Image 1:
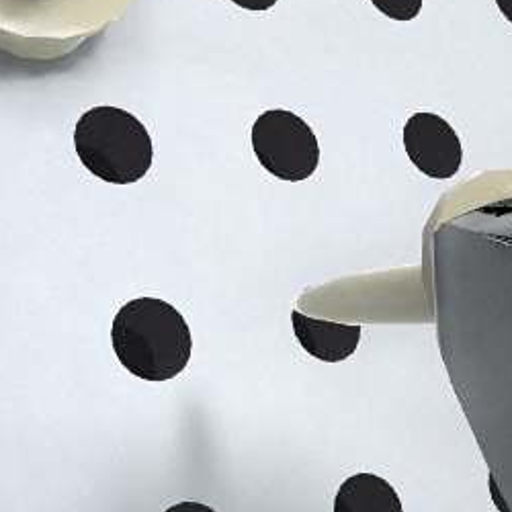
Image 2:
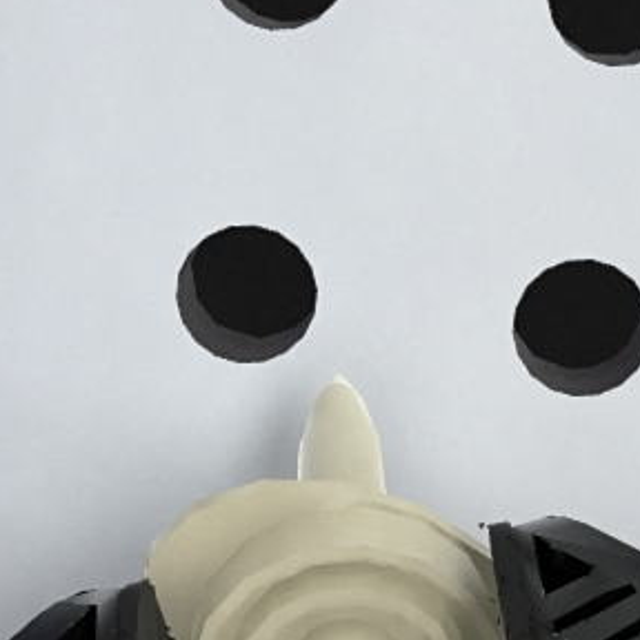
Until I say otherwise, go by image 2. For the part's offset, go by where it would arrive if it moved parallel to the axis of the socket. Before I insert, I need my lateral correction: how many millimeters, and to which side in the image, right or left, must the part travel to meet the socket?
7.3 mm, left
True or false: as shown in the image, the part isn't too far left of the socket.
True
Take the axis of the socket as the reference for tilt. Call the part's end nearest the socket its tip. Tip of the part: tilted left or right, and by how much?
Left by 3°
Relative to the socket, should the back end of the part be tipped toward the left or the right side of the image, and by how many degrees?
Toward the left side, 3 degrees
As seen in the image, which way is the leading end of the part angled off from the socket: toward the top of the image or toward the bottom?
top
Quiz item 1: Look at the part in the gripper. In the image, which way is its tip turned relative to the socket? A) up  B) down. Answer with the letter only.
A
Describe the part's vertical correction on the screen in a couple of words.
Move it up
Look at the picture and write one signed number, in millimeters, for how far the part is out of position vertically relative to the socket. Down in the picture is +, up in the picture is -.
+2.6 mm
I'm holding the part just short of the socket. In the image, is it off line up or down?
down
